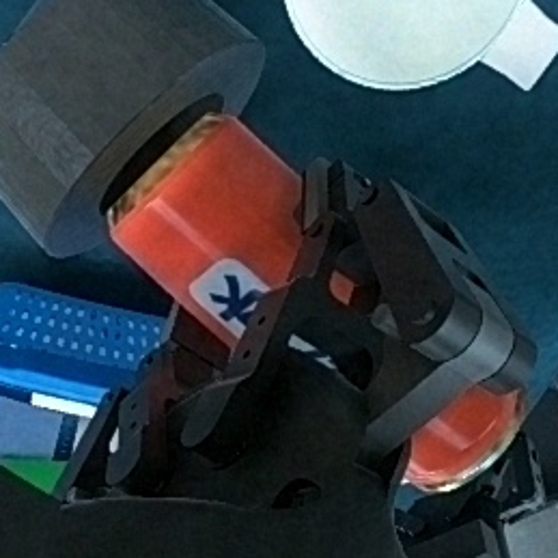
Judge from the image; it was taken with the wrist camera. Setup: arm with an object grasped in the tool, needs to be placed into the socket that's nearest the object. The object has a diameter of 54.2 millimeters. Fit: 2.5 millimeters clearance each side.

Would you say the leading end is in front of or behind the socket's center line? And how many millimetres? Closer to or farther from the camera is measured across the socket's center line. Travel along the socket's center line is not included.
Hard to tell from this view: somewhere between 29.0 mm in front and 16.0 mm in front. I'd look again from closer, or from another side.
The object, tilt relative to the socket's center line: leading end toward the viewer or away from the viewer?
toward
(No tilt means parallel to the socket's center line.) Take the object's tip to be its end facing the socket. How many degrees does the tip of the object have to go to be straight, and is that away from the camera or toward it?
13°, away from the camera
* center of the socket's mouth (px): (164, 157)
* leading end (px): (158, 163)
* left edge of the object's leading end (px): (104, 214)
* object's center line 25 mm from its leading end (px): (215, 217)
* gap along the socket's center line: 5.1 mm
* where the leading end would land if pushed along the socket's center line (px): (147, 152)
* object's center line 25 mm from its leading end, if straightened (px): (214, 217)
